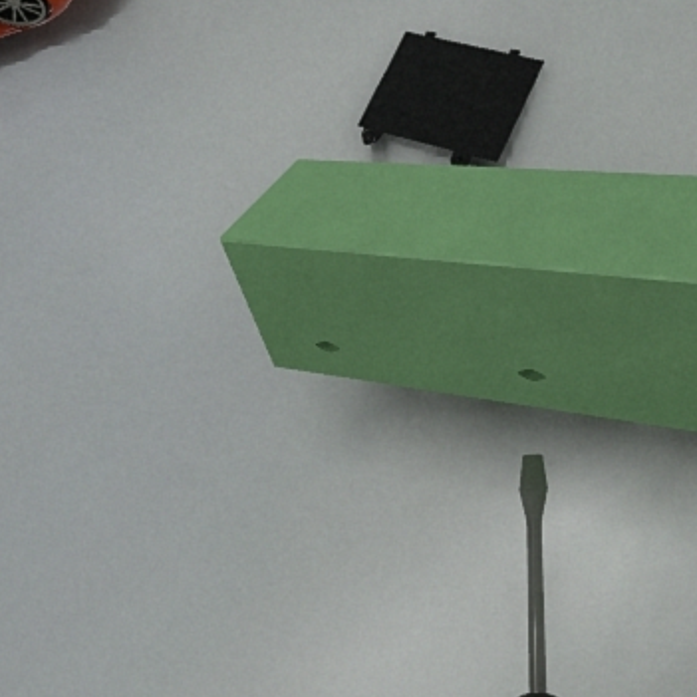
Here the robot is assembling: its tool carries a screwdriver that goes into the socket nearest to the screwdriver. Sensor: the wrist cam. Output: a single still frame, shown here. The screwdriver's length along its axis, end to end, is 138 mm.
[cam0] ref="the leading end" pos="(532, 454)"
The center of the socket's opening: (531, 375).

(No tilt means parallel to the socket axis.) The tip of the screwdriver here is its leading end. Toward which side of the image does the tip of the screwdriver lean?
Left
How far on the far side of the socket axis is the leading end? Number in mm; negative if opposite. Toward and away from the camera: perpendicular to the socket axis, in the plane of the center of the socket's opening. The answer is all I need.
+1
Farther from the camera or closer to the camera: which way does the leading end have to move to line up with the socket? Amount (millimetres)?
closer, 1 mm
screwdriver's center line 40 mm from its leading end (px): (537, 661)
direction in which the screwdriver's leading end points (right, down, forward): [0.03, -0.64, 0.77]
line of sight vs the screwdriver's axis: 54 deg
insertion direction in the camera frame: [0.33, -0.60, 0.73]
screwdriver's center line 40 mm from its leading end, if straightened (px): (463, 646)
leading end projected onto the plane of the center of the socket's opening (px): (556, 388)
